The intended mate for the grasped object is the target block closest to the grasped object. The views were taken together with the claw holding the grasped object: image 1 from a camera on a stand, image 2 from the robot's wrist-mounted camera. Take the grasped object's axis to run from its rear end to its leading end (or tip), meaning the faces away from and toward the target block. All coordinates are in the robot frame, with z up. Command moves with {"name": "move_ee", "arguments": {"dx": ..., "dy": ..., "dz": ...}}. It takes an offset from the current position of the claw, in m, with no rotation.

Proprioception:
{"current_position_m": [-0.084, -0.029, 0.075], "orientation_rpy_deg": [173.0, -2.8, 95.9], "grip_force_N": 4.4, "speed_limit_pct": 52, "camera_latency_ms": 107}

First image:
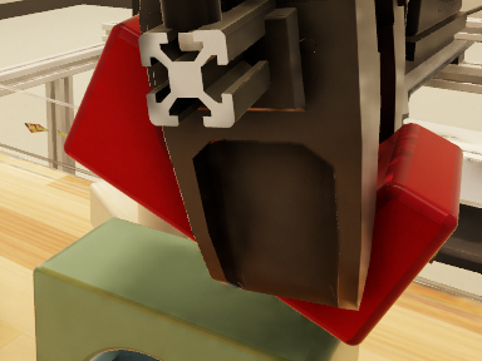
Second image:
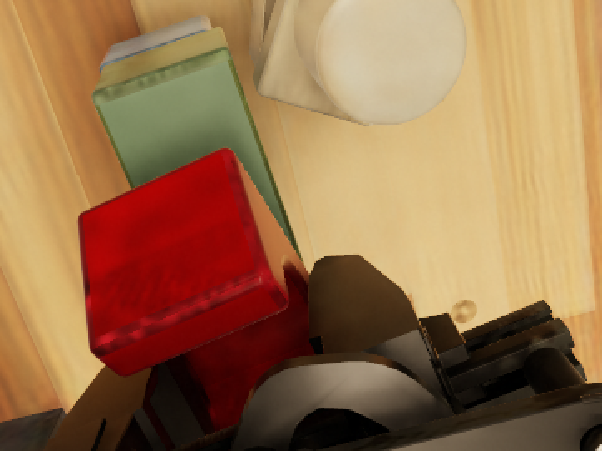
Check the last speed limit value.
52%
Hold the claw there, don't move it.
{"name": "move_ee", "arguments": {"dx": 0.000, "dy": 0.000, "dz": 0.000}}
